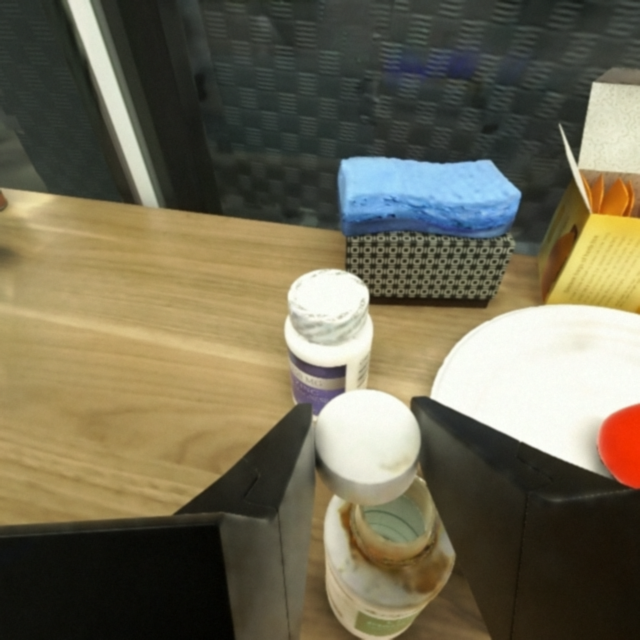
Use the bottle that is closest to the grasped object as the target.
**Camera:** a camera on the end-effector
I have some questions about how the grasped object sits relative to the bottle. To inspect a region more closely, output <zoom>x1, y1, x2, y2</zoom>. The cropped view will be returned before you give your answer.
<zoom>270, 380, 500, 610</zoom>
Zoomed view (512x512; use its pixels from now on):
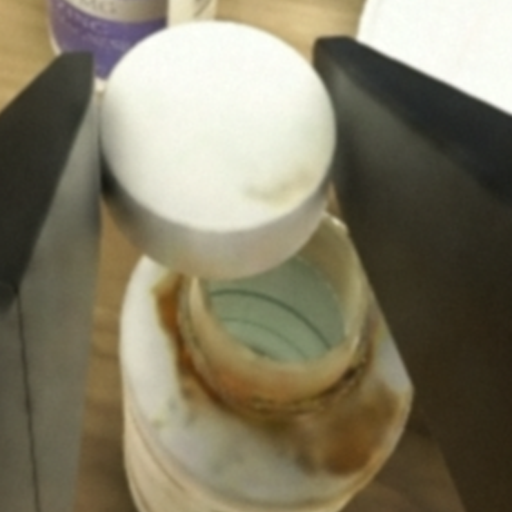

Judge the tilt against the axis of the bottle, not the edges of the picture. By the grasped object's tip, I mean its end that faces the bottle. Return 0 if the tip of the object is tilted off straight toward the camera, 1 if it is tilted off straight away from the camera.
0

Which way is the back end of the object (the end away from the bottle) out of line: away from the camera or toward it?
Away from the camera

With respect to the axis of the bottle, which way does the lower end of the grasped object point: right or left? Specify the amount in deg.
Right, 2.5 deg

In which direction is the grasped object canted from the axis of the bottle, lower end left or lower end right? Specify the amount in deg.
Right, 2.5 deg

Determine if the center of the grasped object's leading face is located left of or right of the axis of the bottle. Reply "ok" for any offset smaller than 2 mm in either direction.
Left

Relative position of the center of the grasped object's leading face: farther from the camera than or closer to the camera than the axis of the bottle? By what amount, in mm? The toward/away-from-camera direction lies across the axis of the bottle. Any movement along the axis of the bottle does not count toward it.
Farther, 3.3 mm

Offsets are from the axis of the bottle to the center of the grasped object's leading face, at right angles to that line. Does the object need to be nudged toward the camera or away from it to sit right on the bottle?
Toward it

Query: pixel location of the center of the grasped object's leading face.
[212, 165]

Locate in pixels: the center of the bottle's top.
[282, 278]

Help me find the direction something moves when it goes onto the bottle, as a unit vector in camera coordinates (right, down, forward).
[0.02, 0.70, 0.71]

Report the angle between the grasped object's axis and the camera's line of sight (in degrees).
29.9 deg

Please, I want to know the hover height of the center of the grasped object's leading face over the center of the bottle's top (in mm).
18.1 mm

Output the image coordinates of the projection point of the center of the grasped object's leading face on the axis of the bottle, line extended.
[300, 218]

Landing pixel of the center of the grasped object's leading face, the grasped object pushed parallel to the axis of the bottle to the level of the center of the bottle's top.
[204, 228]
